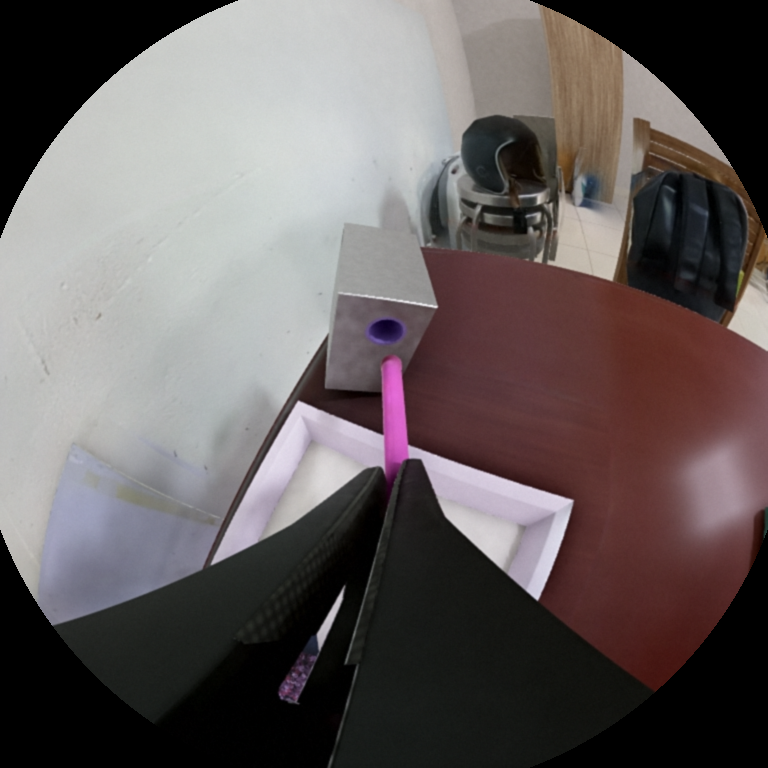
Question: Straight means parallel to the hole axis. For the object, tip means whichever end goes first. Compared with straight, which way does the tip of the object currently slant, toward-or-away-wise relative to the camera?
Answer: Away from the camera

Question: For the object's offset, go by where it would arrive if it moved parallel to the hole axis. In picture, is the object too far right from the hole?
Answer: Yes

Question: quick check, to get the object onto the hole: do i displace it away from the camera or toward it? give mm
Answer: toward the camera, 5.1 mm

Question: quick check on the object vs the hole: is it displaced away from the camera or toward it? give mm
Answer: away from the camera, 5.1 mm

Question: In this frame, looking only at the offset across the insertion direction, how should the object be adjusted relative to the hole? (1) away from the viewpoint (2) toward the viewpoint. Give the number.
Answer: 2
